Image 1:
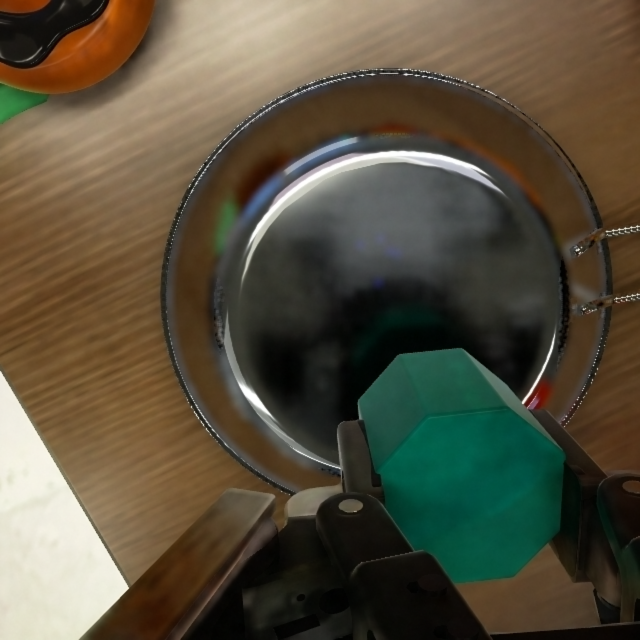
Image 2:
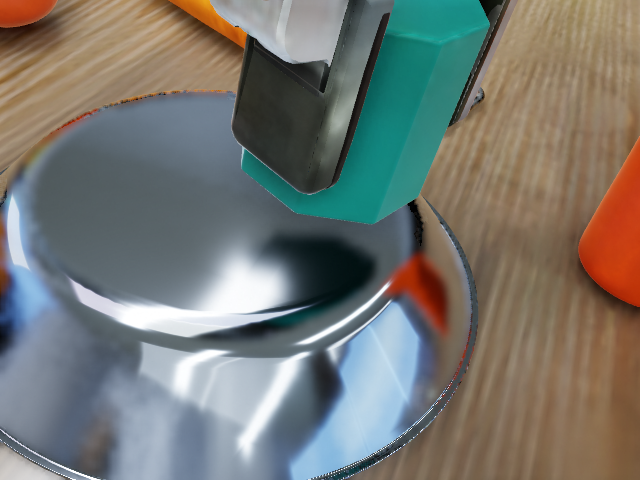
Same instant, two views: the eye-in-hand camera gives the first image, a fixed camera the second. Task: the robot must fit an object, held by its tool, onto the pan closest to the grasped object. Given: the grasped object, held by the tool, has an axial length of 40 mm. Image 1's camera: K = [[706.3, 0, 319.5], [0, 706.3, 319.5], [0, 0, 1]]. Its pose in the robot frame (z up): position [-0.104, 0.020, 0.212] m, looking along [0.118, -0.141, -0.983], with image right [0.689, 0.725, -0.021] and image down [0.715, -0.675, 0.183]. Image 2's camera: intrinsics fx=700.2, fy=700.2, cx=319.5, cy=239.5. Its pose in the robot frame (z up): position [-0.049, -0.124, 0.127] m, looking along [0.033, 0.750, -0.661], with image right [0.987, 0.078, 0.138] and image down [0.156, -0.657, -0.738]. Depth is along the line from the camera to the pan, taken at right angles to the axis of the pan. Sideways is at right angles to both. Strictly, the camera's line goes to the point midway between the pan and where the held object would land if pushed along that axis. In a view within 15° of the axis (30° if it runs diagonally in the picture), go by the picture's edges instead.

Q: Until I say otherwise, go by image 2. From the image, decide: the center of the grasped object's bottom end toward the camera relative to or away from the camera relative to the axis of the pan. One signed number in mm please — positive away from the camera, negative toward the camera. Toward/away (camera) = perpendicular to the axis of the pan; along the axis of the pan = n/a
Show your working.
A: Leading end at [329, 162], pan at [223, 188]
Gap along the axis ≈ 17.5 mm
Pushed straight on, it lands at [318, 224]
Its miss has a component of 24.3 px toward the camera
Scale that way ≈ 2.72 px/mm
Offset = 24.3 / 2.72 = 8.9 mm
So: -8.9
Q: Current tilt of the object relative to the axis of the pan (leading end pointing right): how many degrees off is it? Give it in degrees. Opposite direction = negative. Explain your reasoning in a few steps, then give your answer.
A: Leading end at [329, 162]
10 mm back along its center line: [341, 123]
If it were straight, that would be at [336, 122]
The difference has a component of 4.3 px right
At about 4.91 px/mm, that's 4.3 / 4.91 = 0.9 mm
Its tail end leans asin(0.9 / 10) = 5° that way, so its leading end points left
So: -5
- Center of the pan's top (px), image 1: [388, 321]
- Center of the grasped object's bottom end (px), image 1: [433, 421]
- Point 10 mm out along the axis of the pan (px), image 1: [391, 329]
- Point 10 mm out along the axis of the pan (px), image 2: [225, 153]
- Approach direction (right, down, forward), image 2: [-0.14, 0.74, 0.66]
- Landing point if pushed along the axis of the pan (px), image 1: [425, 400]
